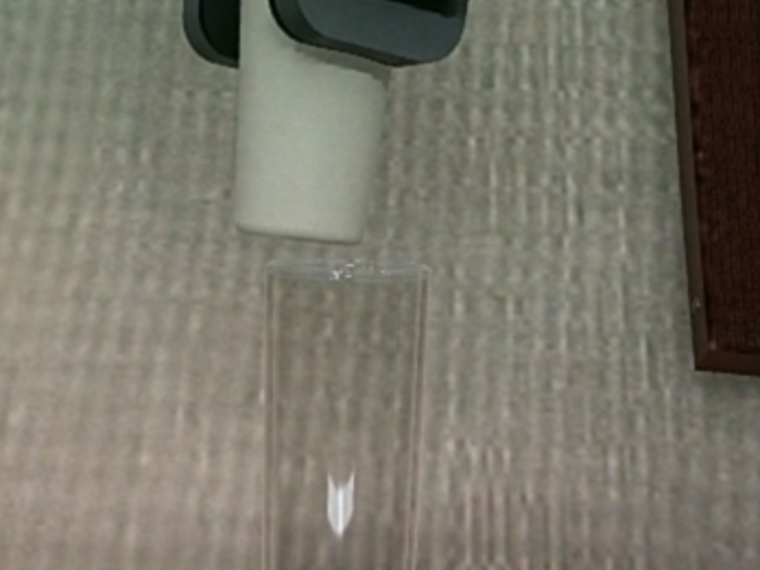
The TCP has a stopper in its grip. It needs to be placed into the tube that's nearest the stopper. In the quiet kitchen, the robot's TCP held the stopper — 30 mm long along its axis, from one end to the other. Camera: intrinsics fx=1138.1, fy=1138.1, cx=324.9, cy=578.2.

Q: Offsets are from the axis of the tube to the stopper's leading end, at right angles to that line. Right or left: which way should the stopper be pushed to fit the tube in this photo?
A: It should be pushed to the right.
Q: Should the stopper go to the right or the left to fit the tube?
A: It should go to the right.
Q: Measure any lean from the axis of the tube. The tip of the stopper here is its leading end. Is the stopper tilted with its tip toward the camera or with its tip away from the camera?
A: It's tilted 4.0° with its tip toward the camera.
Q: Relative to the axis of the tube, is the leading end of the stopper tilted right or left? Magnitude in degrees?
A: 4.6° left
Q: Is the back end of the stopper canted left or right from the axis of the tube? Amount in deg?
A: 4.6° right
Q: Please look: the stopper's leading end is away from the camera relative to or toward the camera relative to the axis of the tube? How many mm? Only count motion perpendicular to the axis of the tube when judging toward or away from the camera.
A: Hard to tell from this view: somewhere between 0 mm and 15 mm away. I'd look again from closer, or from another side.
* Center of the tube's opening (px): [348, 264]
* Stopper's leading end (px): [298, 240]
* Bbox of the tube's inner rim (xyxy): [274, 259, 420, 269]
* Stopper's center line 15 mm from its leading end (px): [310, 112]
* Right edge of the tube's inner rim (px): [421, 266]
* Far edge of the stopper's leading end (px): [299, 241]
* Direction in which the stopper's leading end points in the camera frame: [-0.11, 0.96, 0.26]
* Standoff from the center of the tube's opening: 2 mm
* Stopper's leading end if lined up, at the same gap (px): [348, 244]
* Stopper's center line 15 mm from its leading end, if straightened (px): [300, 111]
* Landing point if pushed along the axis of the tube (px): [297, 259]
